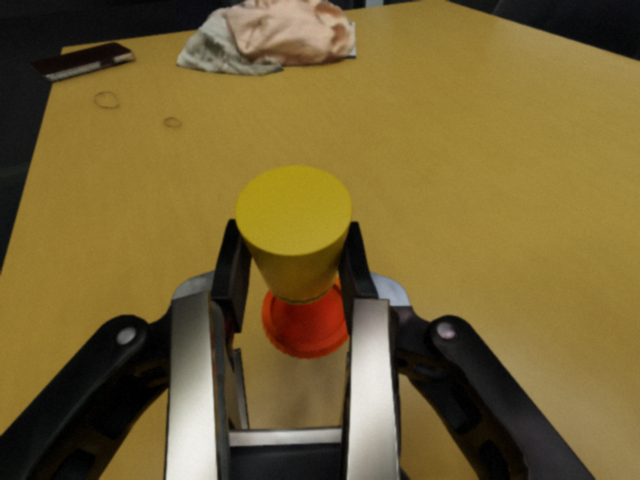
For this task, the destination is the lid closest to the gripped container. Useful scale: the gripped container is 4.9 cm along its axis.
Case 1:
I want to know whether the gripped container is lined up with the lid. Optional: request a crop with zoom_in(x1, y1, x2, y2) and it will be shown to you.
zoom_in(190, 140, 420, 370)
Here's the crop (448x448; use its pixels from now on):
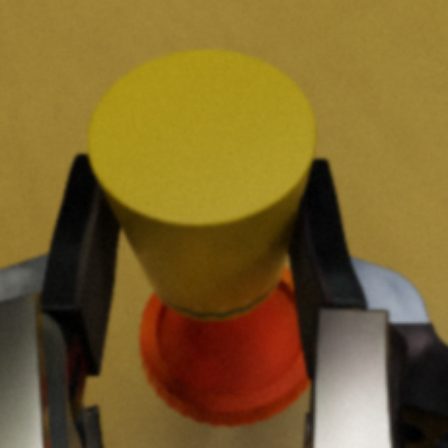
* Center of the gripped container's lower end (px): (215, 257)
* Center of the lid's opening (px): (230, 323)
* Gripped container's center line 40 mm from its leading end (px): (205, 157)
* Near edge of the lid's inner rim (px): (236, 394)
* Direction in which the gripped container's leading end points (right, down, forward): [0.00, 0.57, 0.82]
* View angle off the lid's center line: 30 degrees
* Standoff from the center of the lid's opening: 20.3 mm
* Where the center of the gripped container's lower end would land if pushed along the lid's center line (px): (219, 301)

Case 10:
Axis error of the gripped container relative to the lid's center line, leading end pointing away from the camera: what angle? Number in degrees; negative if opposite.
7

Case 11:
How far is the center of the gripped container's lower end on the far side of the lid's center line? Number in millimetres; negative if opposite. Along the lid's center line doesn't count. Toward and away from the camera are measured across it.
7.1
